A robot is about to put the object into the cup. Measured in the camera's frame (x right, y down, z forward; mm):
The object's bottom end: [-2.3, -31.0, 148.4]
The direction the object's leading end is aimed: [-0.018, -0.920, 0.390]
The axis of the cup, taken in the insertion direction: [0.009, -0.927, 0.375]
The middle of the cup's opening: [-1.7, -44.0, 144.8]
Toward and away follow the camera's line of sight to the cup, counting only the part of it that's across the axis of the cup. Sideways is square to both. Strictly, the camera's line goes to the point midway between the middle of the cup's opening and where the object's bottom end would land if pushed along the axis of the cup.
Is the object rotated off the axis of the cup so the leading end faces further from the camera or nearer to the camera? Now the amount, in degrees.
further, 1 degree
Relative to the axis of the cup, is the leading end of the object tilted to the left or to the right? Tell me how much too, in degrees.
left, 2 degrees
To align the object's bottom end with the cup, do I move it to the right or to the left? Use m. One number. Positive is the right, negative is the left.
0.0003
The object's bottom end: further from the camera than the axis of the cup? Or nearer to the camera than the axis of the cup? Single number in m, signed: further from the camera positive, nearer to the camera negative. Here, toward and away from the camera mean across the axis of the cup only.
0.0082
